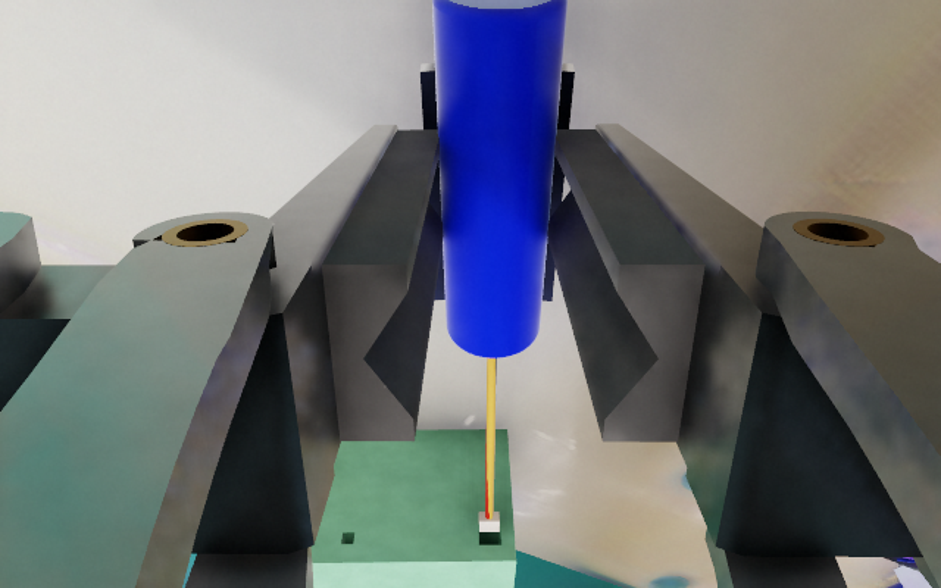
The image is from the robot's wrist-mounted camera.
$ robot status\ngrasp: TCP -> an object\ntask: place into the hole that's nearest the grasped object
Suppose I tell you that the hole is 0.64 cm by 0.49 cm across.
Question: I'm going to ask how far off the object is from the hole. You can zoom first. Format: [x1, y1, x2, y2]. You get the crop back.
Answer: [400, 438, 550, 588]
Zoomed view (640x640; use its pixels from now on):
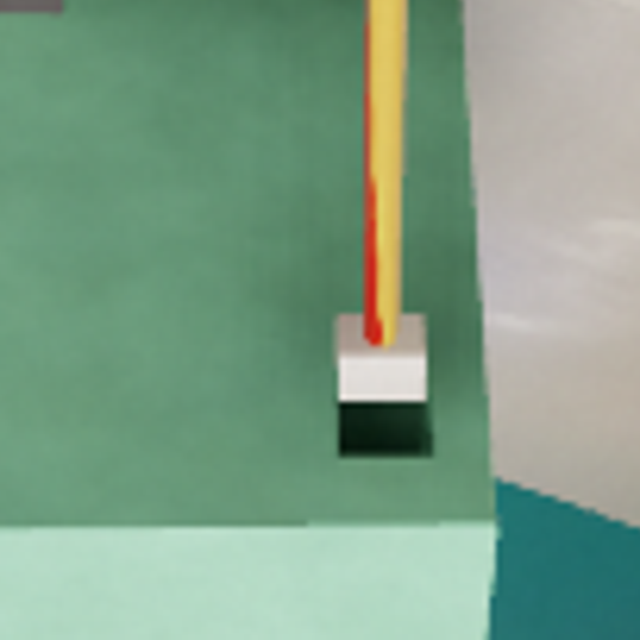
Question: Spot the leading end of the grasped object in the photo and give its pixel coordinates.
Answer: x=380, y=378
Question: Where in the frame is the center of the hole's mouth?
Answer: x=384, y=421
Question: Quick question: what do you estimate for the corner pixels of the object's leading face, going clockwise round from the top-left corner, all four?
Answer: x=337, y=355, x=421, y=354, x=423, y=402, x=338, y=404
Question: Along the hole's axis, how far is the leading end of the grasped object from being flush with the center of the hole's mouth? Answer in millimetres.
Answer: 1.5 mm
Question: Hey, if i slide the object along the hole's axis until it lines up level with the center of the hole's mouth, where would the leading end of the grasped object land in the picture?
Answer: x=379, y=390
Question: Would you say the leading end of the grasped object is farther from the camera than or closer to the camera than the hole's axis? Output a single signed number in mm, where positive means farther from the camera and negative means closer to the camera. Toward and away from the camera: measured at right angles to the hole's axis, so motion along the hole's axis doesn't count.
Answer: 2.2
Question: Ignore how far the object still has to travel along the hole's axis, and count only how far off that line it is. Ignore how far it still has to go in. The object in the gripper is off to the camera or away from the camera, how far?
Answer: Away from the camera, 2.2 mm.
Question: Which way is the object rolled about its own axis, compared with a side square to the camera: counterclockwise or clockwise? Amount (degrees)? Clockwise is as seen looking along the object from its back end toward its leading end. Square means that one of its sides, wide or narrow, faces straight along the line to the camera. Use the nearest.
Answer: 2.9 degrees counterclockwise
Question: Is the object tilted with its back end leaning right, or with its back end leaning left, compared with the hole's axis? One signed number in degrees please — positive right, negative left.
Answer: -0.8
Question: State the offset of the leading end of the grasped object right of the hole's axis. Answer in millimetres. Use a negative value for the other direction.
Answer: -0.4
